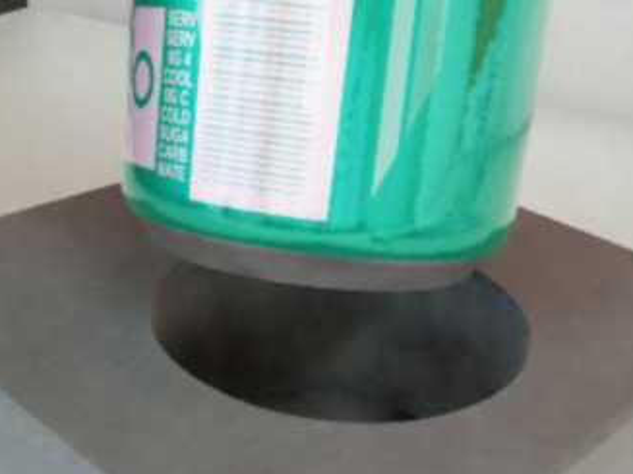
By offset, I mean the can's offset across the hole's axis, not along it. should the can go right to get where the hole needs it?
yes
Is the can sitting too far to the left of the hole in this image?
Yes
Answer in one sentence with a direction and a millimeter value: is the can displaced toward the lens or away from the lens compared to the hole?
It is displaced 1.8 mm away from the lens.
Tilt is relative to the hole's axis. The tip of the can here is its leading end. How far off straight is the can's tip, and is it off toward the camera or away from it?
16°, toward the camera
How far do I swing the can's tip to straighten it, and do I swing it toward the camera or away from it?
16°, away from the camera
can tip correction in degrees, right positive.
2
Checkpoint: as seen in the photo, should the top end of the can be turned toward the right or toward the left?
left
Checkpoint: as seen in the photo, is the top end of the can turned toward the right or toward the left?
right
